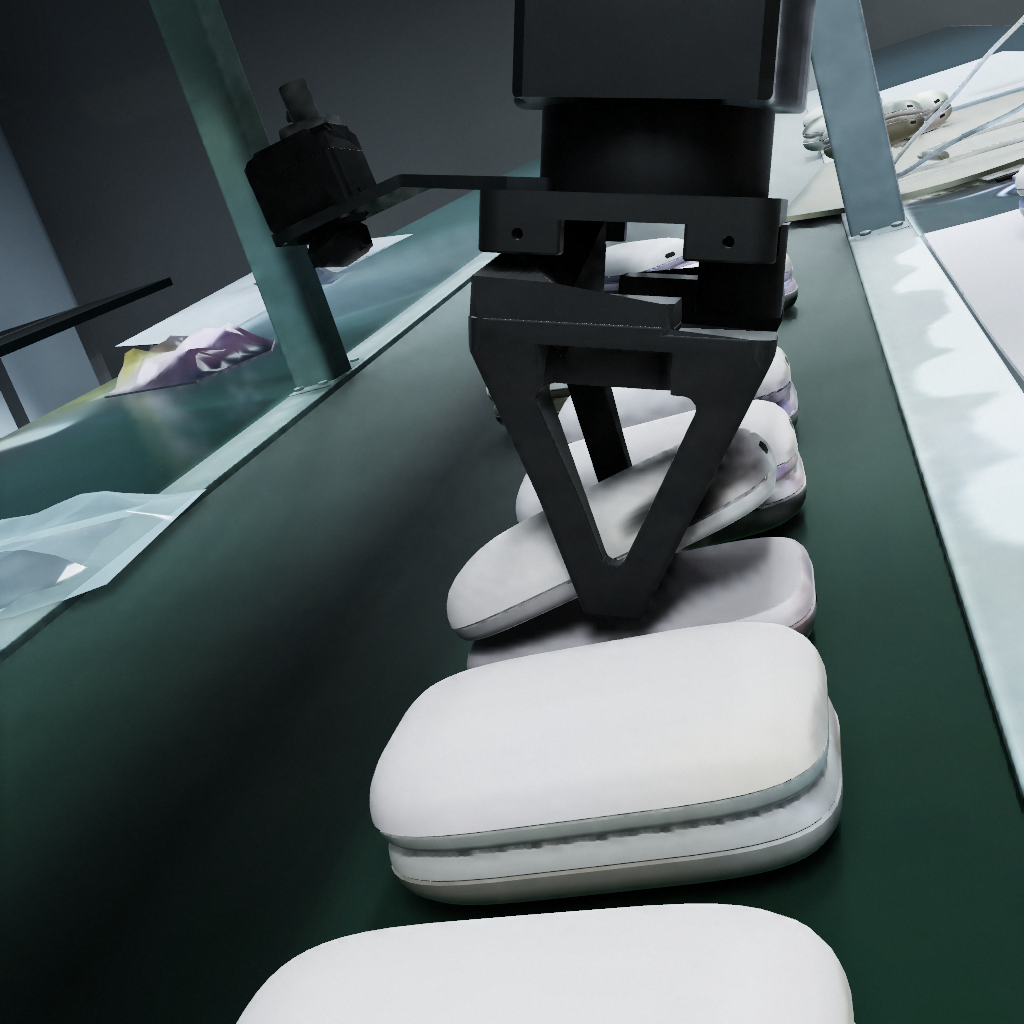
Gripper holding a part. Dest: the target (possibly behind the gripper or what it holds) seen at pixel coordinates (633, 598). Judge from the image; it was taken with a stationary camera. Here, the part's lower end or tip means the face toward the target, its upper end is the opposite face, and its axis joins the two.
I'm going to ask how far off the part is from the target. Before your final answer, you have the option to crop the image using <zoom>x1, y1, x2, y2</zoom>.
<zoom>350, 290, 890, 830</zoom>
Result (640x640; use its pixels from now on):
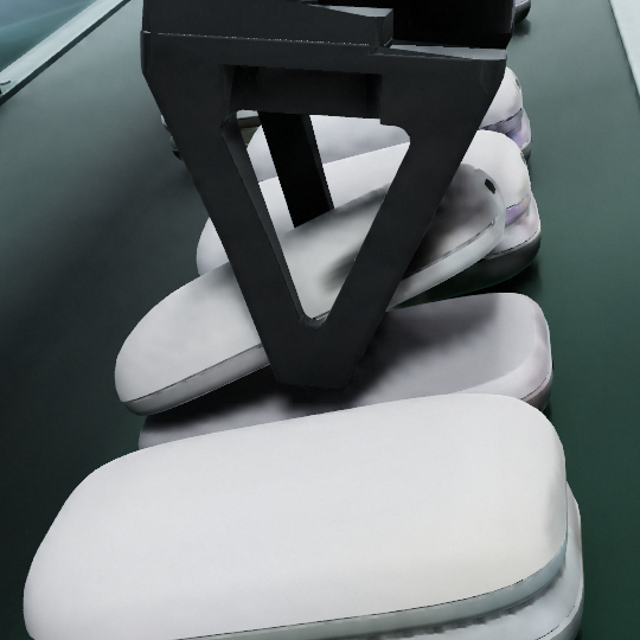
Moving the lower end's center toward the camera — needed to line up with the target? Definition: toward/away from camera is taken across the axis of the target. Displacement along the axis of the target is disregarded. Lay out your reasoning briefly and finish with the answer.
Lower end at [321, 313], target at [336, 365]
Gap along the axis ≈ 12.3 mm
Pushed straight on, it lands at [335, 361]
Its miss has a component of 4.6 px away from the camera
Scale that way ≈ 1.72 px/mm
Offset = 4.6 / 1.72 = 2.7 mm
=> yes
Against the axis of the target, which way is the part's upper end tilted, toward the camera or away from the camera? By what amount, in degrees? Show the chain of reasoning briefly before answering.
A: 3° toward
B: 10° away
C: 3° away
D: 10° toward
Lower end at [321, 313]
10 mm back along its center line: [300, 276]
If it were straight, that would be at [308, 274]
The difference has a component of 2.5 px away from the camera
At about 1.46 px/mm, that's 2.5 / 1.46 = 1.7 mm
Its upper end leans asin(1.7 / 10) = 10° that way, so its lower end points toward the camera
=> B
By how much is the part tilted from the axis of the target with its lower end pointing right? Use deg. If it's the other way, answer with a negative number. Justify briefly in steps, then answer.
Lower end at [321, 313]
10 mm back along its center line: [300, 276]
If it were straight, that would be at [308, 274]
The difference has a component of 8.6 px left
At about 4.4 px/mm, that's 8.6 / 4.4 = 2.0 mm
Its upper end leans asin(2.0 / 10) = 12° that way, so its lower end points right
=> 12
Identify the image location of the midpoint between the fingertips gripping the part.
[331, 344]
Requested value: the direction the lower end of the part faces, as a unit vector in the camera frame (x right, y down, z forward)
[0.48, 0.87, 0.11]
